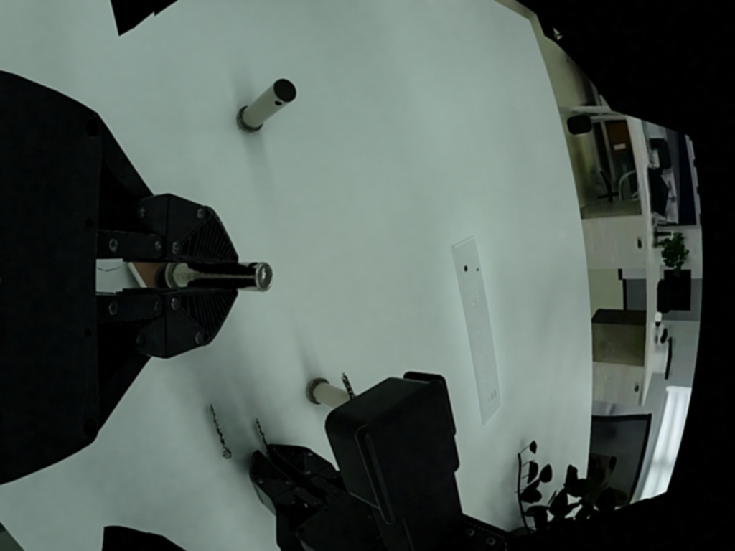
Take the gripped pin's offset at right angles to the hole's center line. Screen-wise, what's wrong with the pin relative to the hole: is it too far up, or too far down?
It's too far up on the screen.

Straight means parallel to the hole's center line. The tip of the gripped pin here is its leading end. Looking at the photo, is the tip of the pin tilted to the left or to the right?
To the left.

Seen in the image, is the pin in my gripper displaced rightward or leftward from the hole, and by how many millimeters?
Leftward, 4 mm

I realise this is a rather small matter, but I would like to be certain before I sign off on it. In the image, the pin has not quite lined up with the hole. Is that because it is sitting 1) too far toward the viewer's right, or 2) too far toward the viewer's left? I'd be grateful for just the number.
2
